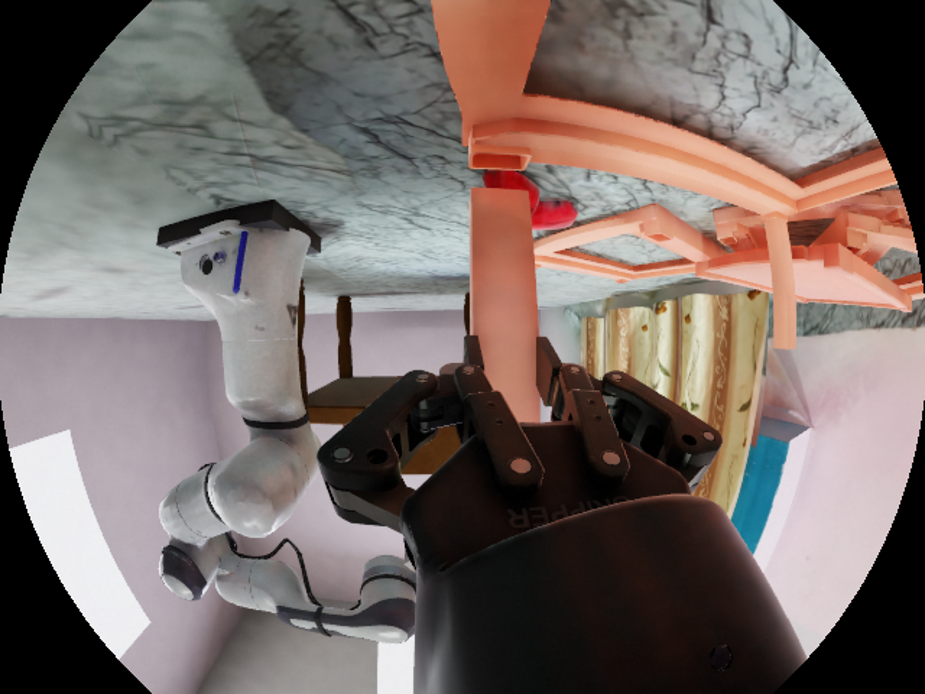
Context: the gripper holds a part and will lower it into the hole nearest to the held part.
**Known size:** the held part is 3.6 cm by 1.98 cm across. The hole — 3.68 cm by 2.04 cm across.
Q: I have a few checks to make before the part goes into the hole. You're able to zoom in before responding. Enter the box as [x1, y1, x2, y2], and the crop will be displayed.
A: [360, 90, 720, 450]
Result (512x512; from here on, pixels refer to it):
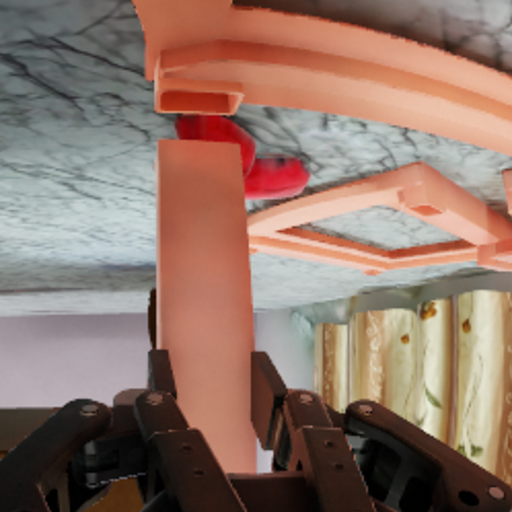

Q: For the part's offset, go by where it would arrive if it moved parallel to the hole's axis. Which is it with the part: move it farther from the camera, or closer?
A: Move it farther from the camera, 7 mm.

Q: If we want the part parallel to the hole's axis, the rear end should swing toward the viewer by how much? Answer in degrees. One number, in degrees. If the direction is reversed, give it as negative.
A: -10

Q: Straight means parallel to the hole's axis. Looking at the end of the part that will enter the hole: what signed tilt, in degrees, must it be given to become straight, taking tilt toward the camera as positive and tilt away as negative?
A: 10°

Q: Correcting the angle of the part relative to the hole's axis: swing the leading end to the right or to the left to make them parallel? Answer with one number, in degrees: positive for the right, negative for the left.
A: 0

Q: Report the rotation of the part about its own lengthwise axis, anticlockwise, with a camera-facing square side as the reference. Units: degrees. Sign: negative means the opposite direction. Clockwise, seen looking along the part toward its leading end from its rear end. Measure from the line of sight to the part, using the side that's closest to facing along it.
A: -10

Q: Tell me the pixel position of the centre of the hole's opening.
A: [198, 102]

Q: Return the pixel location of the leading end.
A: [196, 152]

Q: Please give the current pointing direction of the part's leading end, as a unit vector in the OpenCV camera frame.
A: [0.00, -0.99, 0.12]

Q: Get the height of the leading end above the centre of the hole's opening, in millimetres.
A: 31 mm

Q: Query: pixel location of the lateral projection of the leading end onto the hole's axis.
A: [201, 159]

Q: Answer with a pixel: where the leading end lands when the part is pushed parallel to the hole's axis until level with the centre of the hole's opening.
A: [193, 94]
